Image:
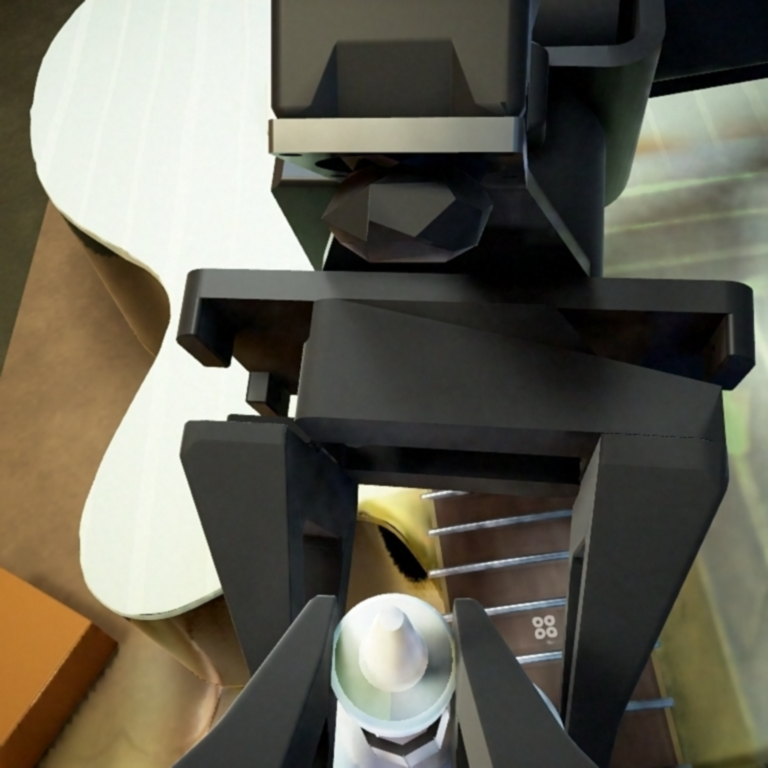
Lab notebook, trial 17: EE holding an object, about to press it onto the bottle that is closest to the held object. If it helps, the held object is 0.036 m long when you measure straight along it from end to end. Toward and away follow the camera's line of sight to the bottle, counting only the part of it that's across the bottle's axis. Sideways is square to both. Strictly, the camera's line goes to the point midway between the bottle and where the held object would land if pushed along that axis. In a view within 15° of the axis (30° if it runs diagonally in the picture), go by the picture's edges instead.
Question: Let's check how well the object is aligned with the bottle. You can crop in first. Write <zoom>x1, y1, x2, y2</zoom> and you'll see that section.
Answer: <zoom>180, 458, 490, 768</zoom>
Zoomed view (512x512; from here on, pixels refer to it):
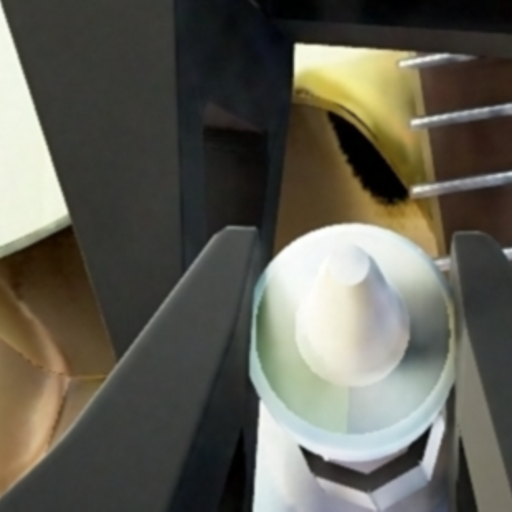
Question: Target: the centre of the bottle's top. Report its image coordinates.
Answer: (362, 410)
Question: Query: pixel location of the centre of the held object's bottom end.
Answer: (353, 351)
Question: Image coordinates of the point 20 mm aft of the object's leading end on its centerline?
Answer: (351, 309)
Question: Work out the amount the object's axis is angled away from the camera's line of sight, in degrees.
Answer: 8
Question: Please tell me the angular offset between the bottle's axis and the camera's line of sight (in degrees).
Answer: 15
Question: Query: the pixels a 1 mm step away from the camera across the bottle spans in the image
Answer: 12.6
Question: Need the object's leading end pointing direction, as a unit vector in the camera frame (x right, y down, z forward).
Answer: [0.02, 0.45, 0.89]
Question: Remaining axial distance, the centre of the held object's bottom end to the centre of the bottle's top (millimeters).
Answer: Can't tell exactly from nearly end-on: about 2 to 15 mm. A side view would settle it.
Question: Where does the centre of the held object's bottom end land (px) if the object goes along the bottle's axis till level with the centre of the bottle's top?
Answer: (359, 365)
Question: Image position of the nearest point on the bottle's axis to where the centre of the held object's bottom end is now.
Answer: (357, 398)
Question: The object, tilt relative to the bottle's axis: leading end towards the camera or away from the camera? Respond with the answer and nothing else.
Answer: away
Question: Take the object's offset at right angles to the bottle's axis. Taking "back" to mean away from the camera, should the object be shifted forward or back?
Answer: forward
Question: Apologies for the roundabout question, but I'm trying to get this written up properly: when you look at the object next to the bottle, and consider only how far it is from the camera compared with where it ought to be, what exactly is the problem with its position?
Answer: It's too far from the camera
